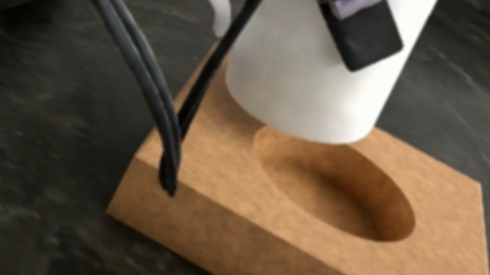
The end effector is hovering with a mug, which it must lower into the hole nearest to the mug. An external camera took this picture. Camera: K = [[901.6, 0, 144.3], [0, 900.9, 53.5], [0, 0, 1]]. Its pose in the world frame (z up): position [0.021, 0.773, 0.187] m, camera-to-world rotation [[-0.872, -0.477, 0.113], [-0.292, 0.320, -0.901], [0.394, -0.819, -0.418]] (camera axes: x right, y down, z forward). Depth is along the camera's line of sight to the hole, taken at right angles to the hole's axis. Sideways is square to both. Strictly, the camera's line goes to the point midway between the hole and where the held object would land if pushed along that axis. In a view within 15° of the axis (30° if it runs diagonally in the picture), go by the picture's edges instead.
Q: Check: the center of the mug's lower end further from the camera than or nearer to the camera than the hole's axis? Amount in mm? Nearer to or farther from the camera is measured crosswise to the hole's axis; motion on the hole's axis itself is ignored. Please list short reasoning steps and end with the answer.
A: Lower end at x=297, y=102, hole at x=334, y=178
Gap along the axis ≈ 10.5 mm
Pushed straight in, it lands at x=285, y=121
Its miss has a component of 23.6 px further from the camera
Scale that way ≈ 1.03 px/mm
Offset = 23.6 / 1.03 = 22.9 mm
Final answer: 22.9 mm further

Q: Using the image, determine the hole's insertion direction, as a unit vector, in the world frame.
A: [0.00, 0.00, -1.00]

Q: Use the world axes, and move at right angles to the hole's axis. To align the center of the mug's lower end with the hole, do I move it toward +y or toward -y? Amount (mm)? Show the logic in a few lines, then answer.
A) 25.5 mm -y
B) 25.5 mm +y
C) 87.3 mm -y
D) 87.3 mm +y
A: Move to the right ≈ 28.6 mm, along [-0.99, 0.10, 0.00]
Move further from the camera ≈ -22.9 mm, along [-0.10, -0.99, 0.00]
y: 28.6 × 0.1 + -22.9 × -0.99 = 25.5 mm
Final answer: B

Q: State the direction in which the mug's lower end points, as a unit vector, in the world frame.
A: [-0.14, -0.05, -0.99]

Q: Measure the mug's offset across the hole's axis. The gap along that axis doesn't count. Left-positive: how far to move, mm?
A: -28.6 mm

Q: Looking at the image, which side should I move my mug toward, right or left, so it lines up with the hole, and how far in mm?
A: Right, 28.6 mm

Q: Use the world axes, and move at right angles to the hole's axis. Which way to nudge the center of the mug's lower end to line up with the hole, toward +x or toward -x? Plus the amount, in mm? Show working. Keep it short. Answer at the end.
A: Move to the right ≈ 28.6 mm, along [-0.99, 0.10, 0.00]
Move further from the camera ≈ -22.9 mm, along [-0.10, -0.99, 0.00]
x: 28.6 × -0.99 + -22.9 × -0.1 = -26.0 mm
Final answer: 26.0 mm -x

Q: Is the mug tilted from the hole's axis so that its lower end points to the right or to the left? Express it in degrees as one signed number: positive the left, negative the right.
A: -8

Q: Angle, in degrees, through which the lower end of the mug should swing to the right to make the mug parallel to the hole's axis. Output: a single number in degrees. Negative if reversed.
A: -8

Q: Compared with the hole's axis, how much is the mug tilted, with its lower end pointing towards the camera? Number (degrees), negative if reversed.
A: -4

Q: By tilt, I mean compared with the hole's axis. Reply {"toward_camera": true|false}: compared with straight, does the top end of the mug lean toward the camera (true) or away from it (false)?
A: {"toward_camera": true}

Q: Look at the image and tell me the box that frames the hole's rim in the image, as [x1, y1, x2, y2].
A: [253, 123, 415, 242]

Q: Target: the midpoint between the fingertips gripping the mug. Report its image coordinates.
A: x=347, y=26

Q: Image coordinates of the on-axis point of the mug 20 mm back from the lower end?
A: x=313, y=61

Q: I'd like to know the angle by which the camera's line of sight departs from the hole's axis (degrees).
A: 64

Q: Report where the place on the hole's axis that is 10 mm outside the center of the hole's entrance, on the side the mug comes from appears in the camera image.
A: x=346, y=159

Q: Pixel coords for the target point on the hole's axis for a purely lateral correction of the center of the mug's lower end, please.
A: x=347, y=158
